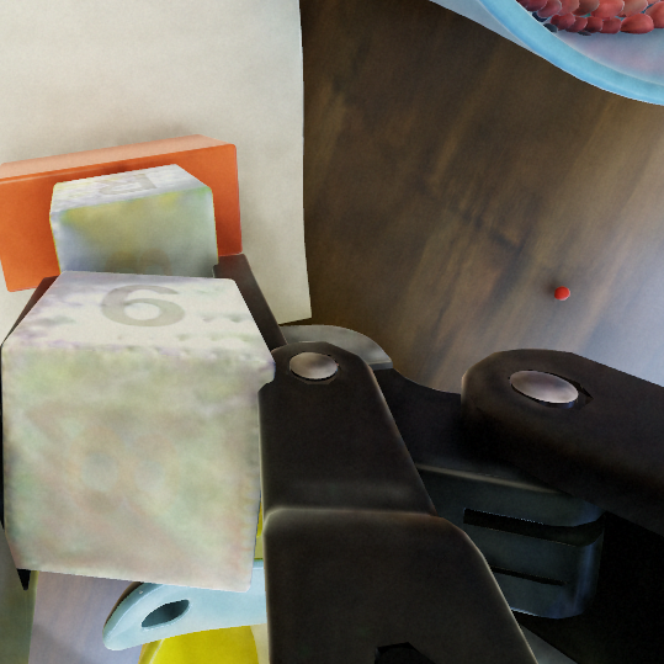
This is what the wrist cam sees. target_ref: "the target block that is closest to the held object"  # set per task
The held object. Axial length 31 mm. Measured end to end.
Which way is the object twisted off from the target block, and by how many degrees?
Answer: Clockwise, 11°

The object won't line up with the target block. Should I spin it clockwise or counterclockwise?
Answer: Spin it 11° counterclockwise.

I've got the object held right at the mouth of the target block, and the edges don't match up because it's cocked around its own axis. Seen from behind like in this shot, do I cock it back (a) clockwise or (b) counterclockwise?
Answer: b

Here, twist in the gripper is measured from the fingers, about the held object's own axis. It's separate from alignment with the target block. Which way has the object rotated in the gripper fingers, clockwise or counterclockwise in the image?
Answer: Clockwise

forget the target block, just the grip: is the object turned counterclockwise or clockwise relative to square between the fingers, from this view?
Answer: clockwise

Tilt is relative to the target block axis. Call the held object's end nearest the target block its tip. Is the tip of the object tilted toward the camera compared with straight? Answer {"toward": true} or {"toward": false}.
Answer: {"toward": false}

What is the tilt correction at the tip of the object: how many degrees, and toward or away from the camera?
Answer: 9° toward the camera

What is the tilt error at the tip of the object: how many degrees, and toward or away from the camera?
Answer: 9° away from the camera

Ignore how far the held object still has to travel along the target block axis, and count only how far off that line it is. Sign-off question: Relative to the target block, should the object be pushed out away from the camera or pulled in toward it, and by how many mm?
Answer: In toward the camera, 11 mm

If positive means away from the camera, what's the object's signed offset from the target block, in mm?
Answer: +11 mm

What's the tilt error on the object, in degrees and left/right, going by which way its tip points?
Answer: 10° right

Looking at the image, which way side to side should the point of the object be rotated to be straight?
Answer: Left

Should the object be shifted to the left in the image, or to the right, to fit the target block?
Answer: It should be shifted to the right.

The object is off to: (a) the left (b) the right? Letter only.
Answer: a
